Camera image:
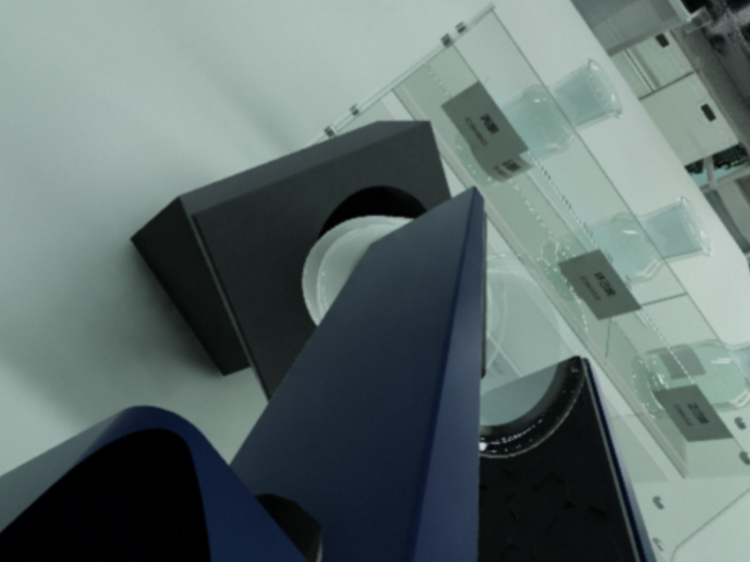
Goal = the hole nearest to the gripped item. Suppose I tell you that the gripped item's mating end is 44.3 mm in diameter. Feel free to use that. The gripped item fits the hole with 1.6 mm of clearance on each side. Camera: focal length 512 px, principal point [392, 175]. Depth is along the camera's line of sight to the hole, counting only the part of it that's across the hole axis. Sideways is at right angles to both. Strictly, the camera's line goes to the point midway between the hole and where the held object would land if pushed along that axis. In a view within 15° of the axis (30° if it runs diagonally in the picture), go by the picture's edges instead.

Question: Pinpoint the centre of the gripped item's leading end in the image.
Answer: [365, 280]
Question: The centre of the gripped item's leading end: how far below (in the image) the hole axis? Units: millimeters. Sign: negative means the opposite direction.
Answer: 10.5
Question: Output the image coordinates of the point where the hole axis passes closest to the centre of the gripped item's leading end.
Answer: [386, 255]
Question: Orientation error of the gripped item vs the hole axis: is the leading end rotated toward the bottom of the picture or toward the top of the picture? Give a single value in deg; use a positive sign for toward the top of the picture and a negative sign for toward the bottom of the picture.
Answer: -2.6
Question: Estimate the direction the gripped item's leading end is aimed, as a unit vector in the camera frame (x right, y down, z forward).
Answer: [-0.33, 0.05, 0.94]
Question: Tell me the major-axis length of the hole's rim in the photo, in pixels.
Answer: 135
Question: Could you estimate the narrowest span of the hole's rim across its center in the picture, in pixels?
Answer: 115
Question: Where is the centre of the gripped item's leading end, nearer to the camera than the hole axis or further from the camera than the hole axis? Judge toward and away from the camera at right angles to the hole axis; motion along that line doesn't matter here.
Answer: nearer
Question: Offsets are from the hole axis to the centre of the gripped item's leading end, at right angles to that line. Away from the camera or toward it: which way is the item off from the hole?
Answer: toward
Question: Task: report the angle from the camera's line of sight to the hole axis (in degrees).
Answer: 29.0
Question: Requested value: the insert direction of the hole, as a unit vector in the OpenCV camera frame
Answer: [-0.45, -0.09, 0.89]
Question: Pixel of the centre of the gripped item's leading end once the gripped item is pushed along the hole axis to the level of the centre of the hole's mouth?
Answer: [359, 275]
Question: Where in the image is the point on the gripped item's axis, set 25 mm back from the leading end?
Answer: [389, 292]
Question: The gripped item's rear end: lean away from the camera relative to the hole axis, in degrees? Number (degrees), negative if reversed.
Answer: -10.9
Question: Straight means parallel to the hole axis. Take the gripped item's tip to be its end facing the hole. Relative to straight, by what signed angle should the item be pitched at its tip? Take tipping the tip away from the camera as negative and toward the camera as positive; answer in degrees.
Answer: +10.9°
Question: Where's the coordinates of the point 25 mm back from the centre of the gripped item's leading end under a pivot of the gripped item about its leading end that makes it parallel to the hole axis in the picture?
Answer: [400, 303]
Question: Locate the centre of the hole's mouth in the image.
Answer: [378, 252]
